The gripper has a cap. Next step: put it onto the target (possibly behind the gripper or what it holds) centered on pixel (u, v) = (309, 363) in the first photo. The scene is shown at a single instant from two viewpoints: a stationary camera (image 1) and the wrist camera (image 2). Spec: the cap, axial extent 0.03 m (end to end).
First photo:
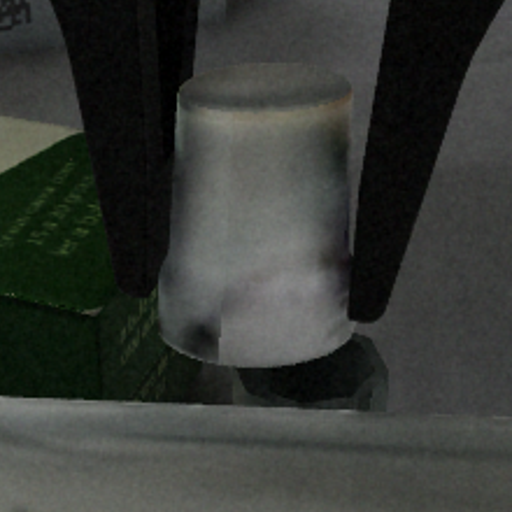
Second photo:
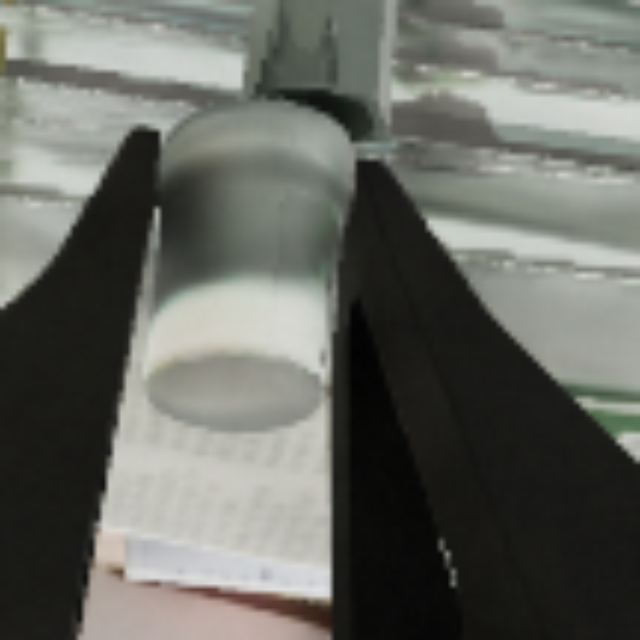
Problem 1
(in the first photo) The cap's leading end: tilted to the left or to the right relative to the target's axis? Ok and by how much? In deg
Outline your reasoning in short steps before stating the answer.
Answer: Leading end at (255, 329)
20 mm back along its center line: (261, 168)
If it were straight, that would be at (257, 182)
The difference has a component of 3.6 px to the right
At about 9.44 px/mm, that's 3.6 / 9.44 = 0.4 mm
Its tail end leans asin(0.4 / 20) = 1° that way, so its leading end points to the left
Answer: 1° left
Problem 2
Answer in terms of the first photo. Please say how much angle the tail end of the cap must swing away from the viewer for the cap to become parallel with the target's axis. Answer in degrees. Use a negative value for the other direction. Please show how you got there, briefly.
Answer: Leading end at (255, 329)
20 mm back along its center line: (261, 168)
If it were straight, that would be at (257, 182)
The difference has a component of 16.9 px away from the viewer
At about 4.71 px/mm, that's 16.9 / 4.71 = 3.6 mm
Its tail end leans asin(3.6 / 20) = 10° that way, so its leading end points toward the viewer
Answer: -10
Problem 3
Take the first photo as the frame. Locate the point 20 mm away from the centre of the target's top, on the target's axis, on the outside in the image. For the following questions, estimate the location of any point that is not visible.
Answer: (314, 219)
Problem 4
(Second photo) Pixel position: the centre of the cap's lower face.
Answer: (257, 151)
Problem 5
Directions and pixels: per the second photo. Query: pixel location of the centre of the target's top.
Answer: (314, 118)
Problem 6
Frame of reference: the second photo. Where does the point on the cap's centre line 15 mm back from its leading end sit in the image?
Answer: (246, 266)
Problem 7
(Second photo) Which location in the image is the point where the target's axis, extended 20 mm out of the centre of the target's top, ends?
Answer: (300, 285)
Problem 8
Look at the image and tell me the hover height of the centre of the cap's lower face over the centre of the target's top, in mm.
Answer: 4.8
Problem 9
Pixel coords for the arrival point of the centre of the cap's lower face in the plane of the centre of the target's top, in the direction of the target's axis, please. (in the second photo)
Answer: (261, 113)
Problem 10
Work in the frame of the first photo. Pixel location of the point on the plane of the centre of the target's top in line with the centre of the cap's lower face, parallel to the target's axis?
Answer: (254, 362)
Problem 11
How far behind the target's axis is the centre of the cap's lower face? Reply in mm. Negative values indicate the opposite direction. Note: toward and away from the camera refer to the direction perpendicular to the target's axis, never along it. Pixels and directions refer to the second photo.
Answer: +0.2
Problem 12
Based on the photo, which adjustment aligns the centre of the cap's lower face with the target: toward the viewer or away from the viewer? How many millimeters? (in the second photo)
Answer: 0.2 mm toward
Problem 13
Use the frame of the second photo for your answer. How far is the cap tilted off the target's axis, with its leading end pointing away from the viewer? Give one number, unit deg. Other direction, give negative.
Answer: +10
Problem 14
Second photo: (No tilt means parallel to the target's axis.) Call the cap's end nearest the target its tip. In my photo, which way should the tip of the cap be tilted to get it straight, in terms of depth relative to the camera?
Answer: Toward the camera
